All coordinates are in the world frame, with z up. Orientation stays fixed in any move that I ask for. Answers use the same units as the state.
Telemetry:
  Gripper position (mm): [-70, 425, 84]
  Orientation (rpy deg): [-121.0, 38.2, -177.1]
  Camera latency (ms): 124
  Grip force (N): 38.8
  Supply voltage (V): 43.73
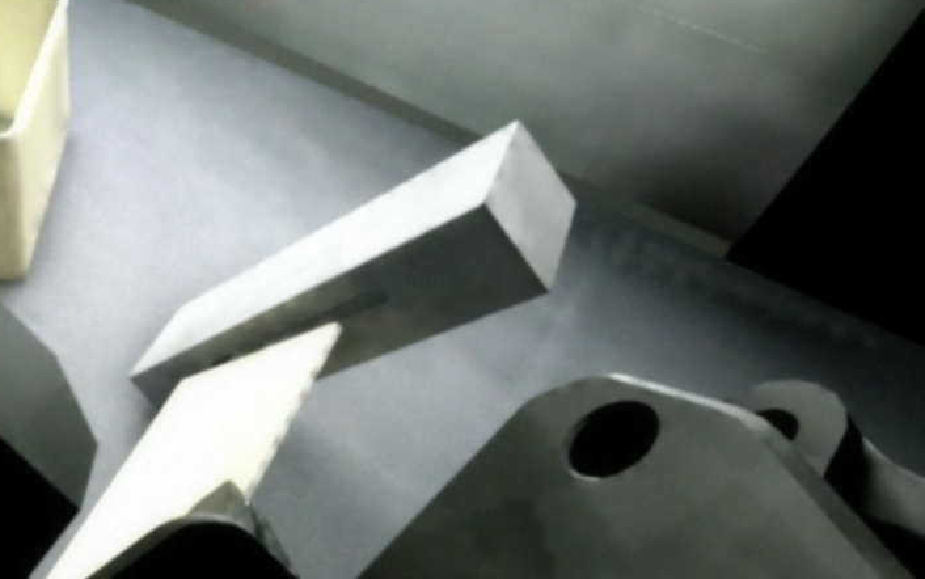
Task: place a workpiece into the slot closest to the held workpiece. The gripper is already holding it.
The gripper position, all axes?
[-70, 425, 84]
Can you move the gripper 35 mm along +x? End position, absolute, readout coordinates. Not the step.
[-35, 425, 84]
